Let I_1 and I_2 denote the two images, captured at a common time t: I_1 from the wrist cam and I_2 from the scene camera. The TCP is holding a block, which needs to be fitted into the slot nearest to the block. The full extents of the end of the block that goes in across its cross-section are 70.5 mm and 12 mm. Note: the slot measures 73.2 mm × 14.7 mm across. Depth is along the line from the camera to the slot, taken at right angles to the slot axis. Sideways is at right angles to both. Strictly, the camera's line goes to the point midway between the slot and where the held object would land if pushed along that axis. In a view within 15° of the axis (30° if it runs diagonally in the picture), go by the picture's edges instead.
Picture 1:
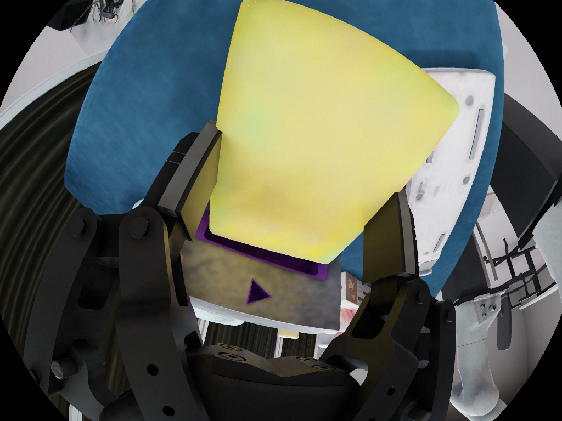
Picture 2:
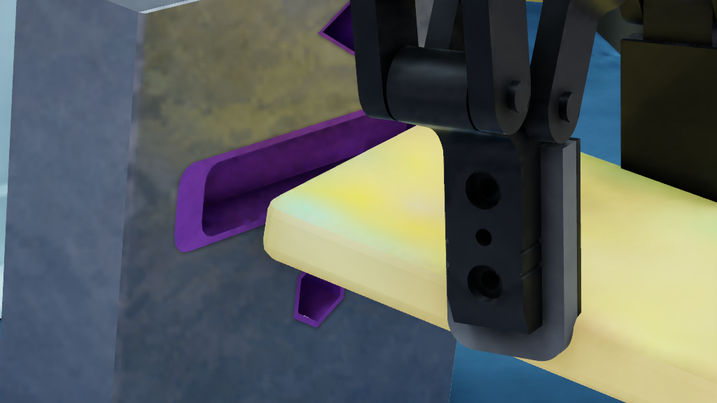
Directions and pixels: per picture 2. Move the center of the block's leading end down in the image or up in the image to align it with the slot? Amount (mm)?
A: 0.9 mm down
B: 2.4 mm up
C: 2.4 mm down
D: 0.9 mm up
D

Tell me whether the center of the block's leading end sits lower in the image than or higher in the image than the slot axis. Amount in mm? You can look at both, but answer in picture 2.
Lower, 0.9 mm

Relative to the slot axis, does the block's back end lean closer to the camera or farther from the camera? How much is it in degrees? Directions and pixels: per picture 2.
Farther, 9°

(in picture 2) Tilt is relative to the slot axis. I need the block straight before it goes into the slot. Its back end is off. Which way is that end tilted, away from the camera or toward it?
Away from the camera.

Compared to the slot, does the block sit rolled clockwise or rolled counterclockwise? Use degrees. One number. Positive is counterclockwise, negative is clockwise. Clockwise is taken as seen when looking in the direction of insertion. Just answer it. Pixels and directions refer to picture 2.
0

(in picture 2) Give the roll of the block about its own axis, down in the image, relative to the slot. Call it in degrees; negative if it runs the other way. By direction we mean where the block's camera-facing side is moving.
0
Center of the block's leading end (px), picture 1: (271, 243)
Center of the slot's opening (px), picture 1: (266, 248)
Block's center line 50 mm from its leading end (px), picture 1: (305, 177)
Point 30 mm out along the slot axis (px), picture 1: (289, 224)
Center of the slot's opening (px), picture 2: (334, 159)
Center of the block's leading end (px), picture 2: (356, 173)
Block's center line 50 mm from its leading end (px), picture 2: (589, 262)
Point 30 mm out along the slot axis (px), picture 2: (456, 208)
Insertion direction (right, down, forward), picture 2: [-0.76, -0.31, 0.57]
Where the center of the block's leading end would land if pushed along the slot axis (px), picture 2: (331, 163)
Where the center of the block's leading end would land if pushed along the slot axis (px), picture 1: (267, 247)

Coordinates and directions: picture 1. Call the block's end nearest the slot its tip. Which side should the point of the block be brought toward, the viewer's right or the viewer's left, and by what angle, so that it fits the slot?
The viewer's left, 9°
